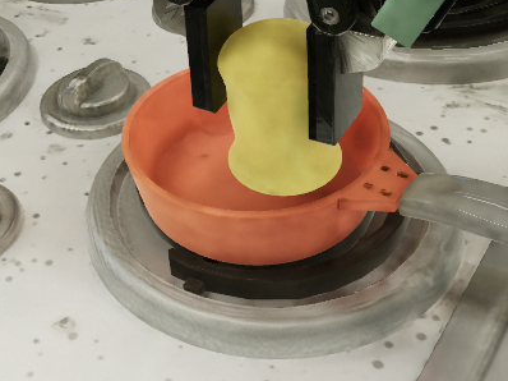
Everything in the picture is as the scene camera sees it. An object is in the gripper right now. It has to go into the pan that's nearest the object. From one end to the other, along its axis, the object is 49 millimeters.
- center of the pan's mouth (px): (249, 128)
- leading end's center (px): (284, 157)
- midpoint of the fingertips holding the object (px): (274, 111)
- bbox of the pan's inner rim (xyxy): [130, 61, 379, 210]
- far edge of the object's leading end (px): (281, 121)
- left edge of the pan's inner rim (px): (129, 132)
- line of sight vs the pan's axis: 52.6 degrees
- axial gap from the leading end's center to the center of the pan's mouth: 6 mm
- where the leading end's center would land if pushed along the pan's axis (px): (284, 172)
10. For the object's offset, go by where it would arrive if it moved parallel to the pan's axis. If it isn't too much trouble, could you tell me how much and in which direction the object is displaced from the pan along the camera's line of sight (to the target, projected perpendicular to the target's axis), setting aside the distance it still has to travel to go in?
24 mm toward the camera
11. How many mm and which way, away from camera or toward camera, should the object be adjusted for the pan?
24 mm away from the camera.
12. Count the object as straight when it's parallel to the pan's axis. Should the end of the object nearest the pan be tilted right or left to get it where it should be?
left
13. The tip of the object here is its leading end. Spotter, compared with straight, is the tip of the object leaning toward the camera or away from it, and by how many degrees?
Away from the camera, 4.5°
